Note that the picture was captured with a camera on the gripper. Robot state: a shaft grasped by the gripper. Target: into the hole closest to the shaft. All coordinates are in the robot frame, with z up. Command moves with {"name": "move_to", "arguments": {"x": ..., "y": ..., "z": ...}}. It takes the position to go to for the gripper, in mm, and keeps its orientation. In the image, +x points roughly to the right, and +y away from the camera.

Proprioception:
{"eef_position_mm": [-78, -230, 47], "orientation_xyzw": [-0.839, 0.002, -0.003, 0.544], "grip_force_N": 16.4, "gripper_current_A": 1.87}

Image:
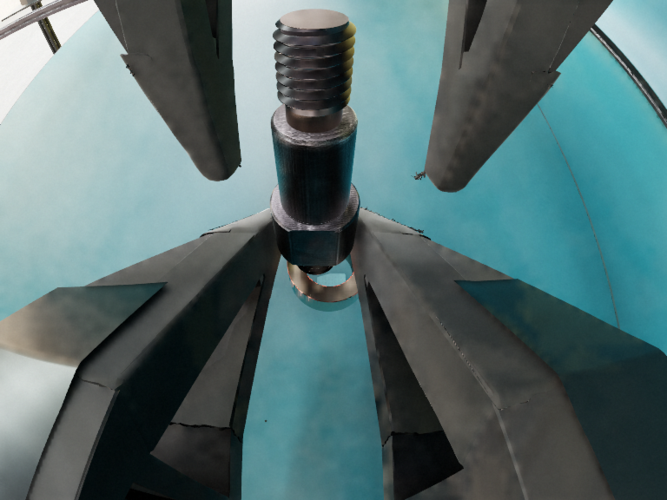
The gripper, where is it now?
[-78, -230, 47]
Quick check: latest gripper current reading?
1.87 A
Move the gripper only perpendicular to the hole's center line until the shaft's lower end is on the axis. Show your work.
Now at [-78, -230, 47]
Move by [4, 0, 0]
x: -78 + 4 = -74
y: -230 + 0 = -230
z: 47 + 0 = 47
Answer: {"name": "move_to", "arguments": {"x": -74, "y": -230, "z": 47}}
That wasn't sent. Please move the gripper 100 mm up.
{"name": "move_to", "arguments": {"x": -78, "y": -230, "z": 147}}
